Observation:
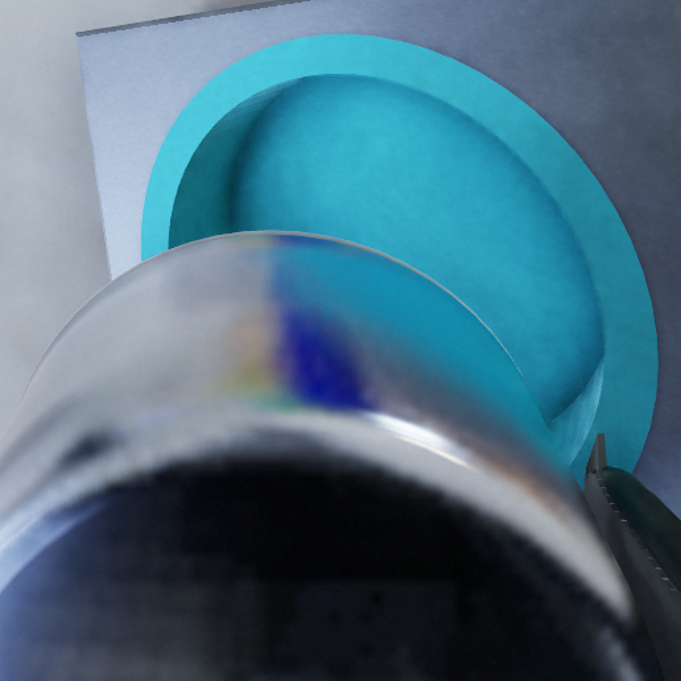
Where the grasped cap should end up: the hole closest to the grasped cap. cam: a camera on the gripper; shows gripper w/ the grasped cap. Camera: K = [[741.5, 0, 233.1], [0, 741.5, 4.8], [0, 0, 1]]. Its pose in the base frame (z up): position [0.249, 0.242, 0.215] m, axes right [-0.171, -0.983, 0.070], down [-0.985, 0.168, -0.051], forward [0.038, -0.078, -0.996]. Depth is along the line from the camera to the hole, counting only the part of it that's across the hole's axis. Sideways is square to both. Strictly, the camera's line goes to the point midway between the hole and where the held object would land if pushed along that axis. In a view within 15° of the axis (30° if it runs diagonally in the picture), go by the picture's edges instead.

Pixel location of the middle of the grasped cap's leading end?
(276, 485)
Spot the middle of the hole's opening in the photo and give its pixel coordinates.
(352, 298)
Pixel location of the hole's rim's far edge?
(241, 436)
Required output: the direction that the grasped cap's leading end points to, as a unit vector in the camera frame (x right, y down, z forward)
[0.05, -0.07, 1.00]
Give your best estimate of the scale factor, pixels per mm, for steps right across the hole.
6.6
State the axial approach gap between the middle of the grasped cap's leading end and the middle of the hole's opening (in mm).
27
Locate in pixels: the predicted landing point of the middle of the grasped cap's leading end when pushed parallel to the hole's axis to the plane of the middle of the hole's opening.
(352, 383)
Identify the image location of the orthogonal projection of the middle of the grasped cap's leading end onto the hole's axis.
(275, 381)
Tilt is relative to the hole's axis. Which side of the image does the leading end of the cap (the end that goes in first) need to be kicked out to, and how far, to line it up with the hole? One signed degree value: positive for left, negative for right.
-23°
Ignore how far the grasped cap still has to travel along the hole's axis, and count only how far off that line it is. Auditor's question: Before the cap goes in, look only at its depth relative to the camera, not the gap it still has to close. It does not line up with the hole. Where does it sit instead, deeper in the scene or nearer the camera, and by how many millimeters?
Deeper in the scene, 12 mm
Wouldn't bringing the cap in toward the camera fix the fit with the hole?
Yes
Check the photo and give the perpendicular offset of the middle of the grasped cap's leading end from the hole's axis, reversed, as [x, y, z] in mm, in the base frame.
[13.9, -2.2, 1.5]
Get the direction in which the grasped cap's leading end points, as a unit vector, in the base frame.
[0.10, -0.14, -0.98]
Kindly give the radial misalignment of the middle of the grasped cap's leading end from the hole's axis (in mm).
14
